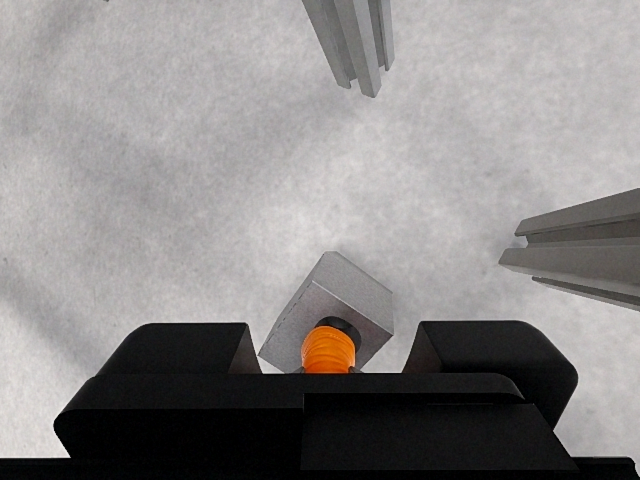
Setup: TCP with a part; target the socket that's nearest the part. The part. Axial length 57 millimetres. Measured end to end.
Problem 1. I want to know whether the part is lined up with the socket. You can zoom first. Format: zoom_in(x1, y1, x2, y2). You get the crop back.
zoom_in(260, 280, 380, 400)
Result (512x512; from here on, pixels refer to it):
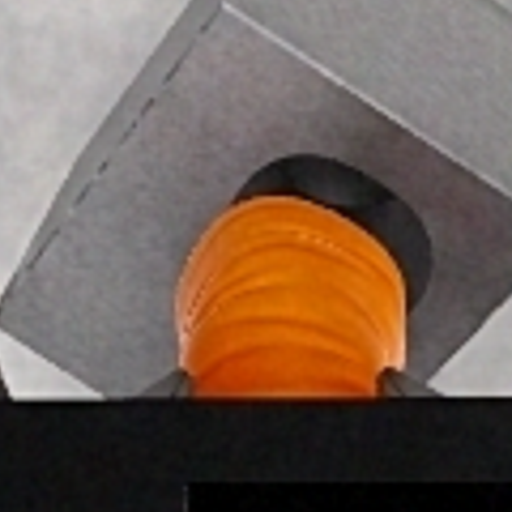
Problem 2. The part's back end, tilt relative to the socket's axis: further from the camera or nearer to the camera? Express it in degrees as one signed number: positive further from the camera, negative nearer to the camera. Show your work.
Leading end at (285,295)
10 mm back along its center line: (285,341)
If it were straight, that would be at (273,347)
The difference has a component of 8.4 px nearer to the camera
At about 6.02 px/mm, that's 8.4 / 6.02 = 1.4 mm
Its back end leans asin(1.4 / 10) = 8° that way, so its leading end points further from the camera
So: -8
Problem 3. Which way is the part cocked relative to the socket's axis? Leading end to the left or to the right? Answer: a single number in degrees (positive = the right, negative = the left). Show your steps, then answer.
Leading end at (285,295)
10 mm back along its center line: (285,341)
If it were straight, that would be at (273,347)
The difference has a component of 10.5 px to the right
At about 7.73 px/mm, that's 10.5 / 7.73 = 1.4 mm
Its back end leans asin(1.4 / 10) = 8° that way, so its leading end points to the left
So: -8
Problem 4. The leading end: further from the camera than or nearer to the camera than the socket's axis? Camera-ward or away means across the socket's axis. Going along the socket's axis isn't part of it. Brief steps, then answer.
Leading end at (285,295), socket at (319,251)
Gap along the axis ≈ 14.9 mm
Pushed straight in, it lands at (302,227)
Its miss has a component of 18.5 px nearer to the camera
Scale that way ≈ 5.48 px/mm
Offset = 18.5 / 5.48 = 3.4 mm
So: Nearer
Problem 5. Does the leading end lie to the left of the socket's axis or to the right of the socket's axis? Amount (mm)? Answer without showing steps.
3.2 mm left
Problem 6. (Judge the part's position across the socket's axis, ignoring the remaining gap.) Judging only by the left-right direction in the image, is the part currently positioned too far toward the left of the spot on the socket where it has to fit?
Yes
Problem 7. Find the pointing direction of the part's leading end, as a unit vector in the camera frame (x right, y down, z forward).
[0.03, -0.24, 0.97]
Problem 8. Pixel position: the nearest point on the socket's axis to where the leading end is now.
(303,320)
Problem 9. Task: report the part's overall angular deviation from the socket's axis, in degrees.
11
